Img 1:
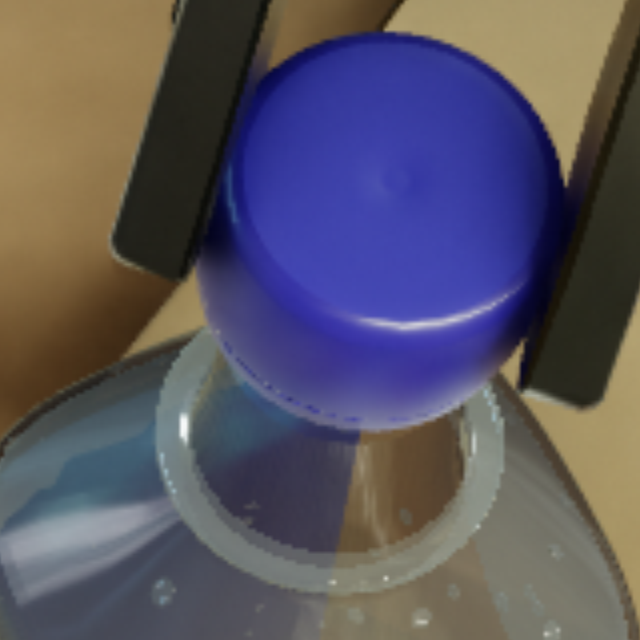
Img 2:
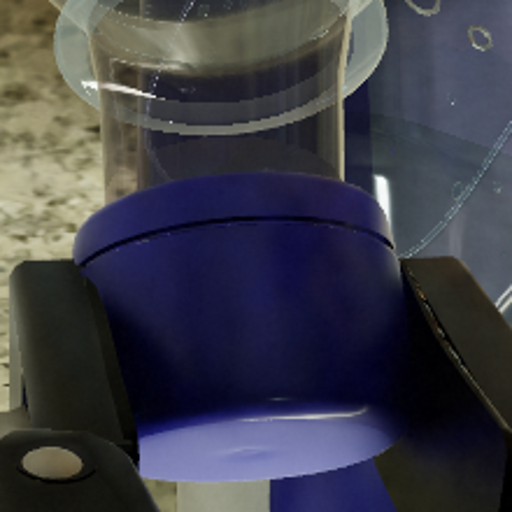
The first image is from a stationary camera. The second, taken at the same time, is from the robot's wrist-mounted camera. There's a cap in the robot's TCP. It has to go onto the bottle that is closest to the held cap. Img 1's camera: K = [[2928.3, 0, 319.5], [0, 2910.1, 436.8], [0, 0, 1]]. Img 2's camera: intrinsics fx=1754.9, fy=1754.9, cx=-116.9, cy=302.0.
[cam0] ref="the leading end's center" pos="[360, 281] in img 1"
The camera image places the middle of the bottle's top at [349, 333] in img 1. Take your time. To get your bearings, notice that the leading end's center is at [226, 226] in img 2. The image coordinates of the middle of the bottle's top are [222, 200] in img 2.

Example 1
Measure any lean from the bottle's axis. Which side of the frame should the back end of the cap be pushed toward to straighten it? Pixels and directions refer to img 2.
Left

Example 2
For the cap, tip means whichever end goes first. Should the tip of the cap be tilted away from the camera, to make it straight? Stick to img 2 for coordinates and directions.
Yes

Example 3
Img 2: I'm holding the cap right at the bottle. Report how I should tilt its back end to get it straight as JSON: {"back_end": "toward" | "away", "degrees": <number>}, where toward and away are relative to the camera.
{"back_end": "toward", "degrees": 10}
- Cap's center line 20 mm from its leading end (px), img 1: [392, 188]
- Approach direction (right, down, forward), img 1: [-0.08, 0.49, 0.86]
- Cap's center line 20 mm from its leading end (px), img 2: [245, 433]
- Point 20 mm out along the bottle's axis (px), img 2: [228, 388]
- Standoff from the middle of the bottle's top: 4 mm
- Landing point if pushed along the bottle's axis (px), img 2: [225, 186]
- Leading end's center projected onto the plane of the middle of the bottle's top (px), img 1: [355, 307]
